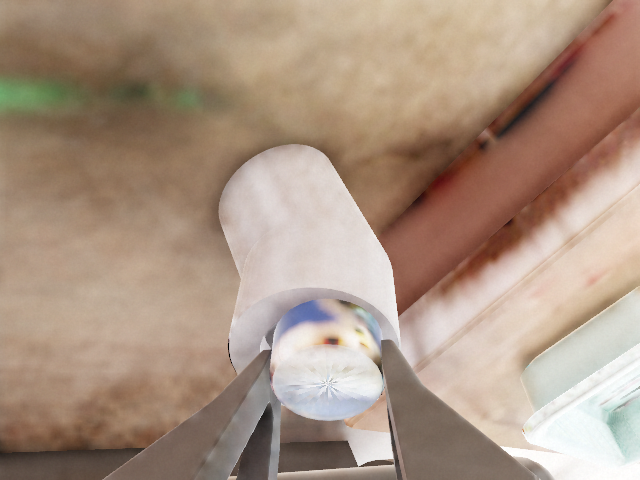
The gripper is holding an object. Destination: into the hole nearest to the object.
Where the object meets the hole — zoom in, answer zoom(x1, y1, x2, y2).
zoom(200, 200, 480, 480)
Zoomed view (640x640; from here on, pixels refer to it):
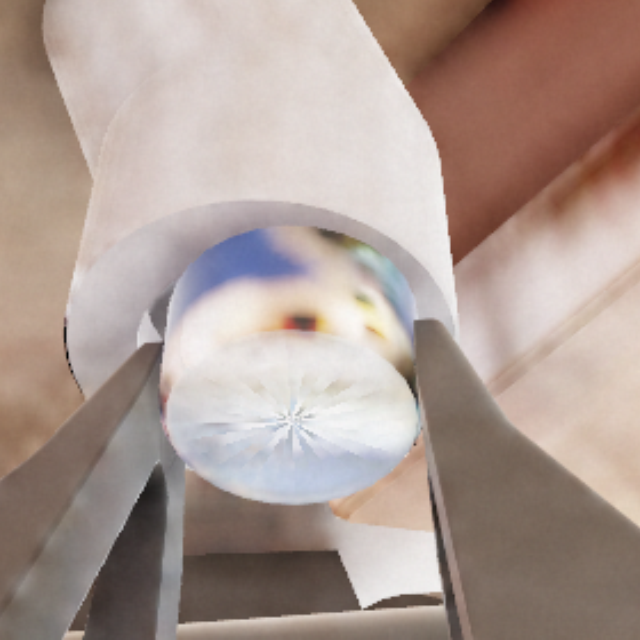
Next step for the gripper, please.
Shift the object 3.7 mm left and 7.3 mm to the far side. Then guide it straight in.
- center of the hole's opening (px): [261, 351]
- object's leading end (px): [292, 321]
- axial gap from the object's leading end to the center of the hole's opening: 2.0 mm
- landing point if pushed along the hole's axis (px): [292, 309]
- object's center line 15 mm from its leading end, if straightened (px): [290, 415]
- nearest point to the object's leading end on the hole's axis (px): [260, 363]
